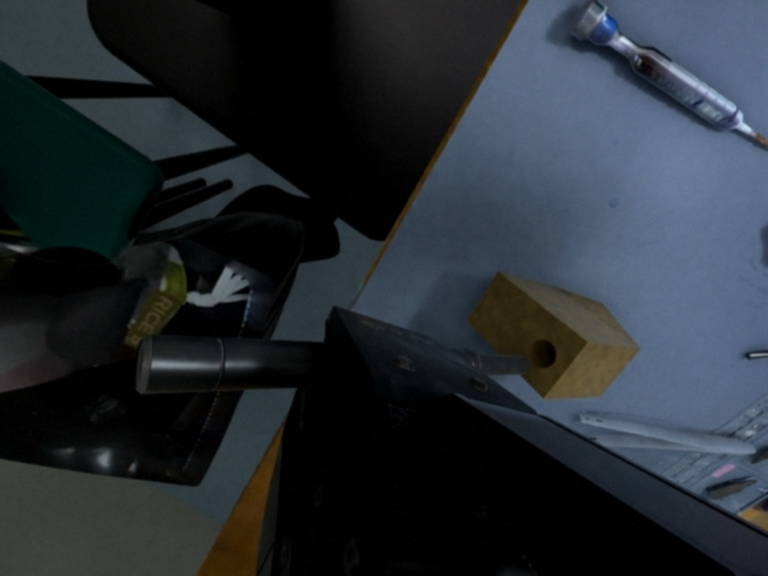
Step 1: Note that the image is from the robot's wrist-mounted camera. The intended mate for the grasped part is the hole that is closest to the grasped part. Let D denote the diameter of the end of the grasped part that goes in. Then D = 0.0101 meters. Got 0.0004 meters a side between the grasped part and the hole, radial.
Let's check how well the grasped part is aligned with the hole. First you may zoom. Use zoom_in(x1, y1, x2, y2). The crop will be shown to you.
zoom_in(440, 310, 570, 440)
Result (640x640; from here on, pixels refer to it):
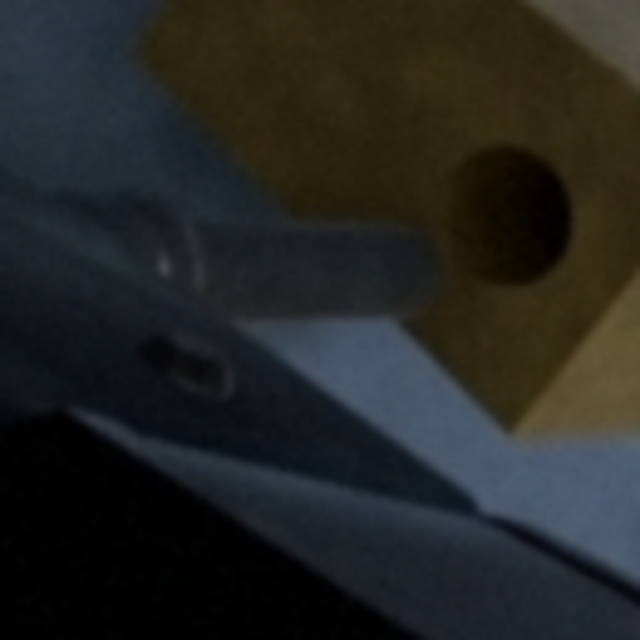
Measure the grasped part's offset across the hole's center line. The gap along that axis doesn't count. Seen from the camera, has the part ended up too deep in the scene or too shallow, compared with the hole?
Too shallow
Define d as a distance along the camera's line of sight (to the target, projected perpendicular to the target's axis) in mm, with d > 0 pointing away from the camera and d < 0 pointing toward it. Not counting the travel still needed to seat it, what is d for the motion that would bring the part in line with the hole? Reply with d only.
0.7
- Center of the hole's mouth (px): (505, 215)
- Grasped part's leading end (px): (410, 271)
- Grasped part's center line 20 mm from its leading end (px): (243, 270)
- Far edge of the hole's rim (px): (441, 212)
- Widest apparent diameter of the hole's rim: 143 px
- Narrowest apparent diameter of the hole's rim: 129 px
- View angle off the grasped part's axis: 32°
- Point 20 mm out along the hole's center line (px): (352, 203)
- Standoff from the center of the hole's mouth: 13.8 mm
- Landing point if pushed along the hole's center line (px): (513, 276)
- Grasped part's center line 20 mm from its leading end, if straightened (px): (238, 263)
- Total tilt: 2°
